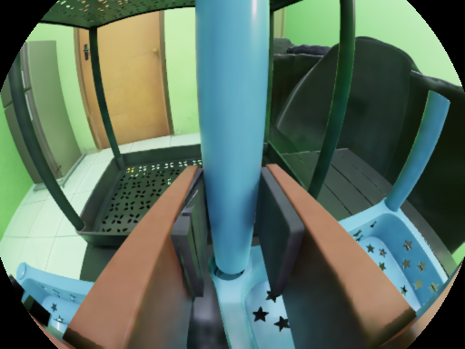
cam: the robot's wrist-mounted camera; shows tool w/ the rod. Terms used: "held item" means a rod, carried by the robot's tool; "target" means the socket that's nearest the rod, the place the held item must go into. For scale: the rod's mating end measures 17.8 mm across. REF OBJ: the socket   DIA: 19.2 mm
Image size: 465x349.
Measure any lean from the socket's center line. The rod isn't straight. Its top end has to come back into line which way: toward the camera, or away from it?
toward
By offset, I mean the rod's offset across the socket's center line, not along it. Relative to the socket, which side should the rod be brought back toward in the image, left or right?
Left
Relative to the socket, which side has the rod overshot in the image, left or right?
Right
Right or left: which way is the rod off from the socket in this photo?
It's off to the right.
